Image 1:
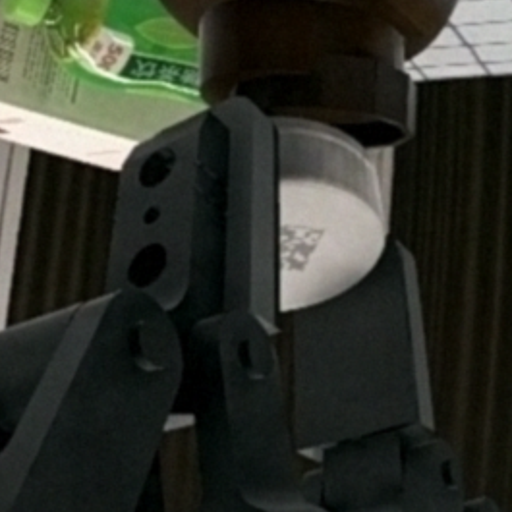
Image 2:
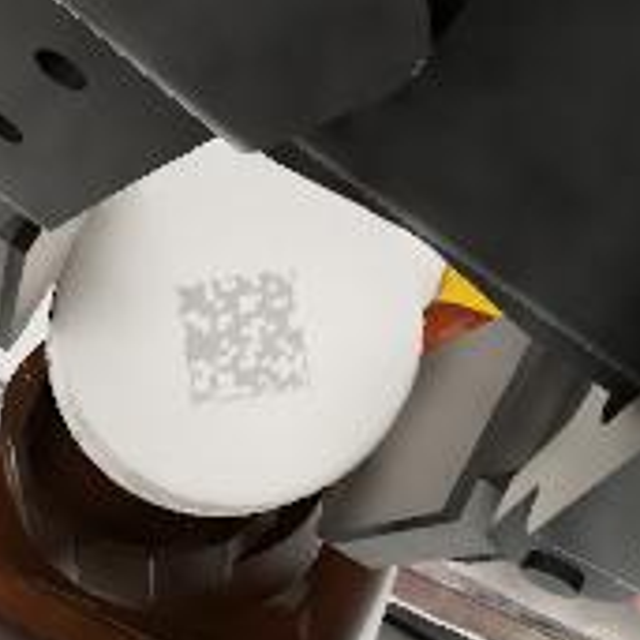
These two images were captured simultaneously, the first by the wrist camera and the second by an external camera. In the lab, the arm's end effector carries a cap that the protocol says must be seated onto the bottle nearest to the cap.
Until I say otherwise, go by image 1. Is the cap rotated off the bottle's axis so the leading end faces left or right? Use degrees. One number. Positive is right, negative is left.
-9
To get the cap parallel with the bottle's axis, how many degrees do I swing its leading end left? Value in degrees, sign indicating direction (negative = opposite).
-9
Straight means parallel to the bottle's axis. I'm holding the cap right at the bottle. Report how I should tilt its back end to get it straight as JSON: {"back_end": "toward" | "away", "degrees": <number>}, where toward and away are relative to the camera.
{"back_end": "away", "degrees": 31}
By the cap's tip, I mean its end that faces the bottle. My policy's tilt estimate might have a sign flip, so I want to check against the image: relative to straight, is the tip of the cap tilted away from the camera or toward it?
The tip is tilted away from the camera.
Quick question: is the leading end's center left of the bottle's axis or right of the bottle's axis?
Left
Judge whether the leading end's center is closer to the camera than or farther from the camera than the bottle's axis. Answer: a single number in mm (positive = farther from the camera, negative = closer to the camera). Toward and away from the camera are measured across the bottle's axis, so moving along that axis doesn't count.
0.3
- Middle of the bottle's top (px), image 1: (319, 130)
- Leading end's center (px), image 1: (265, 194)
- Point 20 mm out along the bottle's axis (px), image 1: (310, 244)
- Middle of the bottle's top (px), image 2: (152, 433)
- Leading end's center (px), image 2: (224, 335)
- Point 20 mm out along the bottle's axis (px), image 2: (160, 313)
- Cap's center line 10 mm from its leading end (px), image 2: (240, 320)
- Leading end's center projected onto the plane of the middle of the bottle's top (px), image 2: (215, 403)
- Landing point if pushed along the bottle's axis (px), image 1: (272, 126)
